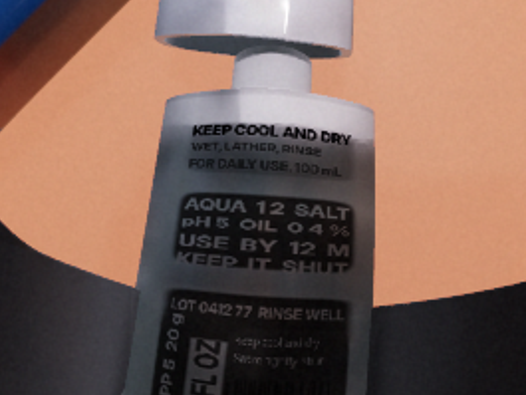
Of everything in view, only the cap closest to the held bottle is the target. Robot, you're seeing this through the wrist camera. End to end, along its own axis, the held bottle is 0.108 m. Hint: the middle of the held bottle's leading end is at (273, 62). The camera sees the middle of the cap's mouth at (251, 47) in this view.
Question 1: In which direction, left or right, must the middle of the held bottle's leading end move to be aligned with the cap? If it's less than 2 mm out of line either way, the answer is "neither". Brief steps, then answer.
Leading end at (273, 62), cap at (251, 47)
Gap along the axis ≈ 2.9 mm
Pushed straight in, it lands at (274, 50)
Its miss has a component of 23.0 px right
Scale that way ≈ 4.37 px/mm
Offset = 23.0 / 4.37 = 5.3 mm
So: left
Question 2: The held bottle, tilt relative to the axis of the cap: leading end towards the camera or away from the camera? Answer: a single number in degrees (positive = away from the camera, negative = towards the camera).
17
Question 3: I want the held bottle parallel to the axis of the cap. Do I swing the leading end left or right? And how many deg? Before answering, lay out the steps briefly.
Leading end at (273, 62)
50 mm back along its center line: (254, 285)
If it were straight, that would be at (252, 276)
The difference has a component of 1.4 px right
At about 4.83 px/mm, that's 1.4 / 4.83 = 0.3 mm
Its back end leans asin(0.3 / 50) = 0° that way
So: 0°
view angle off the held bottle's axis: 64°
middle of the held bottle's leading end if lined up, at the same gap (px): (250, 59)
